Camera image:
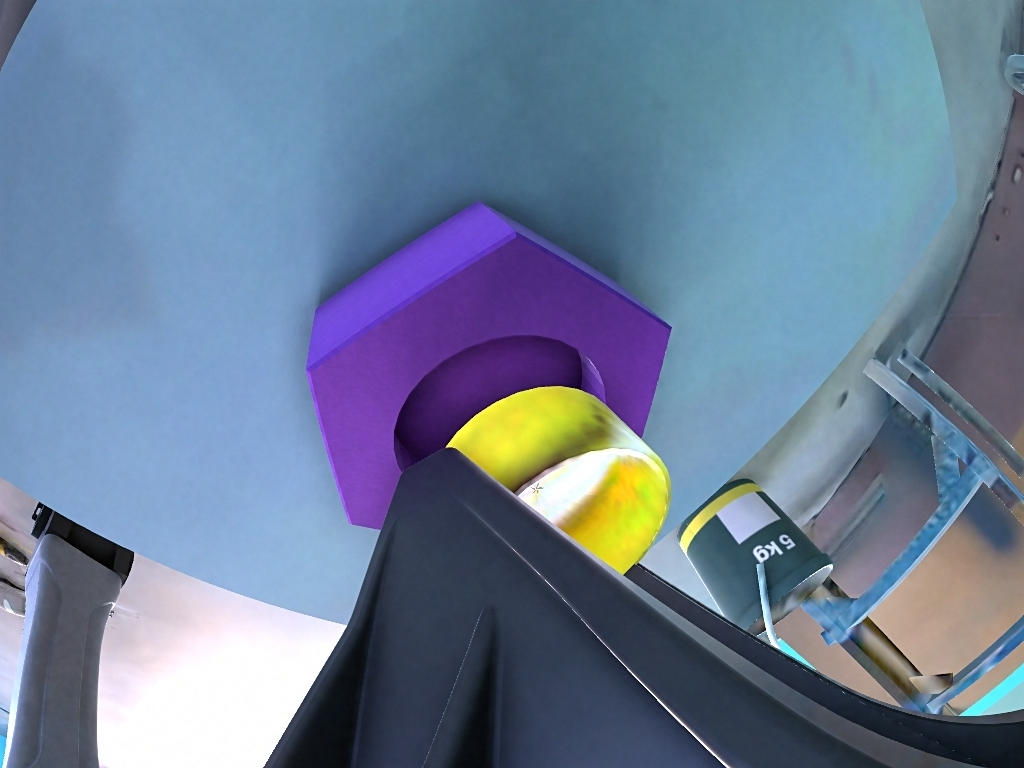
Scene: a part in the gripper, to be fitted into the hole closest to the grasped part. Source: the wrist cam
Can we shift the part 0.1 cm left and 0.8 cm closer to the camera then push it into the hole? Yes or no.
No. Swing the part's back end 7 degrees left and 7 degrees farther from the camera, pivoting on its leading end. Then make that move, and slide it straight in.
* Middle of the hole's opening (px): (505, 434)
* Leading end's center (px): (530, 480)
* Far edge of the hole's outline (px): (533, 494)
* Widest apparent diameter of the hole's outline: 221 px
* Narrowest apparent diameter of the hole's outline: 161 px
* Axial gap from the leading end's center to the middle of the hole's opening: 0.6 cm
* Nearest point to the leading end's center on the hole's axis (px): (515, 455)
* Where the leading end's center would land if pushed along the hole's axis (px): (520, 458)
